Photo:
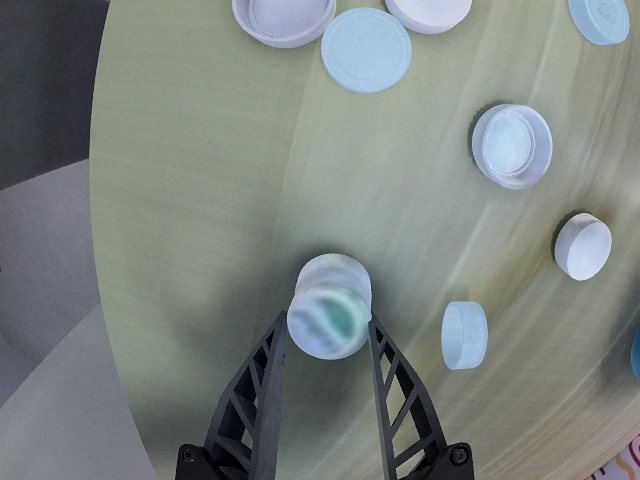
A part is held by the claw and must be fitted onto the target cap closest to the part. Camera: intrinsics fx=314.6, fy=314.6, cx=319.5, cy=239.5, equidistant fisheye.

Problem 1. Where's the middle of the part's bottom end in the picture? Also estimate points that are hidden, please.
(331, 309)
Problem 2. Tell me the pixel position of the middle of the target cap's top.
(332, 301)
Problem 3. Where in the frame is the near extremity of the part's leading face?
(335, 272)
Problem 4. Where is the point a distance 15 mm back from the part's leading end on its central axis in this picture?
(328, 325)
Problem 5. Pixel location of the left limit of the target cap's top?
(294, 297)
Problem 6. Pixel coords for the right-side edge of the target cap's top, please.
(371, 304)
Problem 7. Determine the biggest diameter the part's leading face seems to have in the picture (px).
78 px
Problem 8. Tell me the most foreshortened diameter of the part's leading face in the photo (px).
70 px
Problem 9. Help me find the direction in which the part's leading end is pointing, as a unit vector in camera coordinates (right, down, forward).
[0.10, -0.20, 0.97]
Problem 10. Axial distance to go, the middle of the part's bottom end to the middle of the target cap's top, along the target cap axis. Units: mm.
6.5 mm
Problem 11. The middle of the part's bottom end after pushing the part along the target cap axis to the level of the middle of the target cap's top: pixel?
(332, 300)
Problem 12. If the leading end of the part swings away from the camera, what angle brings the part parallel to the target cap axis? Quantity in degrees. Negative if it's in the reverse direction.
-12
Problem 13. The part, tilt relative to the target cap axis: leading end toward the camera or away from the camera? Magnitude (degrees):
away, 12°
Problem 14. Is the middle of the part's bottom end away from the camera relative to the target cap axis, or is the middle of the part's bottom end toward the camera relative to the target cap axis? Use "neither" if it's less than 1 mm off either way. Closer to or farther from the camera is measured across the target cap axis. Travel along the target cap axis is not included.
neither
